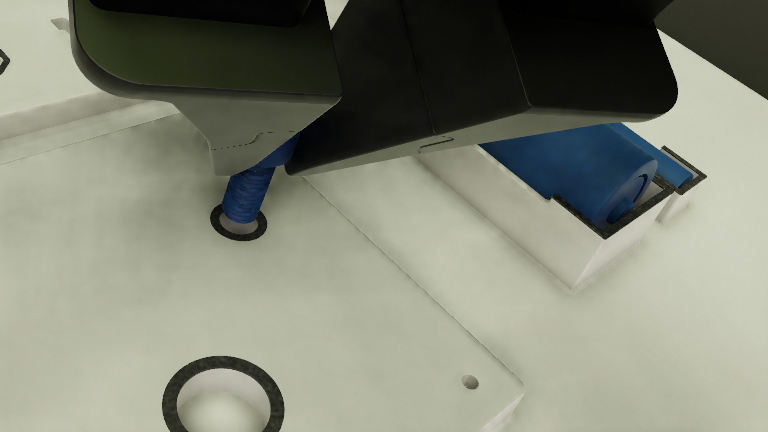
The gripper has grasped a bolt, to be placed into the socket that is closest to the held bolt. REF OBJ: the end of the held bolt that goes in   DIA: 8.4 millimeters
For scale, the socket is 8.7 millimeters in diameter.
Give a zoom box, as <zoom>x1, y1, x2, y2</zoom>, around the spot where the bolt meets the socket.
<zoom>180, 140, 310, 270</zoom>
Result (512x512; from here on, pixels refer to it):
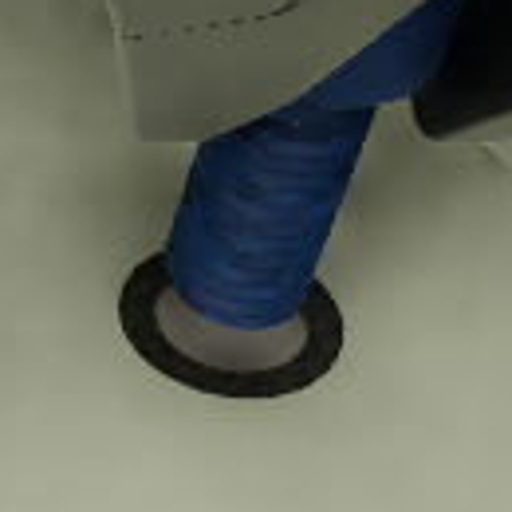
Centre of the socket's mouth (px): (232, 317)
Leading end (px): (234, 274)
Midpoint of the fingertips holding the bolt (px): (280, 73)
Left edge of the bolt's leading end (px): (161, 254)
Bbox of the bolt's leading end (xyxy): [161, 218, 307, 331]
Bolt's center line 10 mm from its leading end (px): (273, 156)
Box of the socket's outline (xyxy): [155, 265, 308, 371]
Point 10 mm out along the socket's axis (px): (261, 190)
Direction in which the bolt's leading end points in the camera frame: [-0.33, 0.63, 0.70]
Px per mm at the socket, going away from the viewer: 11.8
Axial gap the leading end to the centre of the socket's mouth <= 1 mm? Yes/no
No
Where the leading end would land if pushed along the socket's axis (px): (219, 344)
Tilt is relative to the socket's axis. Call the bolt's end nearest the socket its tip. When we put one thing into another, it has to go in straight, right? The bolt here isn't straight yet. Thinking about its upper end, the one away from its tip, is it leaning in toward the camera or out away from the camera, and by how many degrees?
In toward the camera, 6 degrees.
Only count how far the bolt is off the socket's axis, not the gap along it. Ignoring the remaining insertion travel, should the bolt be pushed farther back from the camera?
Yes.
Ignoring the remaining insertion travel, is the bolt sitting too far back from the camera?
No.
